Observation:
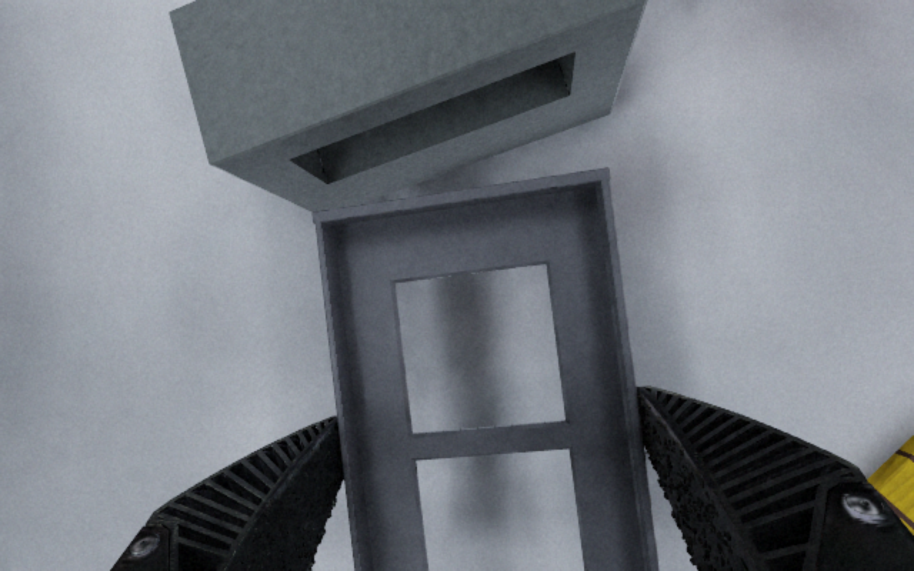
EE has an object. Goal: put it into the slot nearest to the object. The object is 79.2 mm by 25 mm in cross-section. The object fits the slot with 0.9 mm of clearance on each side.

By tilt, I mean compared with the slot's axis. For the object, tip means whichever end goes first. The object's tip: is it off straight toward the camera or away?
Toward, by 4°.
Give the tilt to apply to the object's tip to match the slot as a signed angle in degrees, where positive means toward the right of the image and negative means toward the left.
-11°
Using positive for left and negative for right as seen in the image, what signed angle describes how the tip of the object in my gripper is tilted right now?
-11°
